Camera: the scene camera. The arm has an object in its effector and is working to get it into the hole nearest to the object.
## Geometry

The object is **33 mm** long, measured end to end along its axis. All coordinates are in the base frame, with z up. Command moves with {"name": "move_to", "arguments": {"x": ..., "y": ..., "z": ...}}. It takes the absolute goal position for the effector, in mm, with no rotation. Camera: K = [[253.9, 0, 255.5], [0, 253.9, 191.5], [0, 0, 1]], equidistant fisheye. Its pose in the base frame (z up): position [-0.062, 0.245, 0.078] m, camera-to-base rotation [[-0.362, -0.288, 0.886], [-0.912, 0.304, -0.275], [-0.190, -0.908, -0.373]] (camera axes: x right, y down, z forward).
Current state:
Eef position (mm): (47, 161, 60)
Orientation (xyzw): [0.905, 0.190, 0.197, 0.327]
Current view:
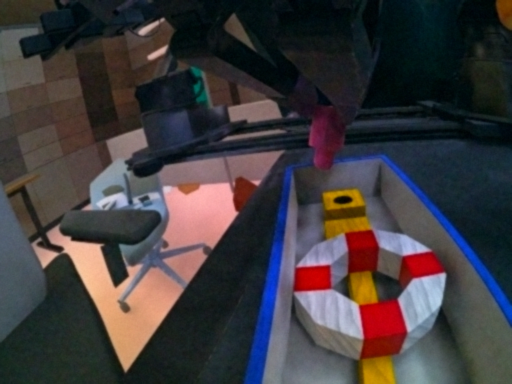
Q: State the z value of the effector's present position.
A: 60
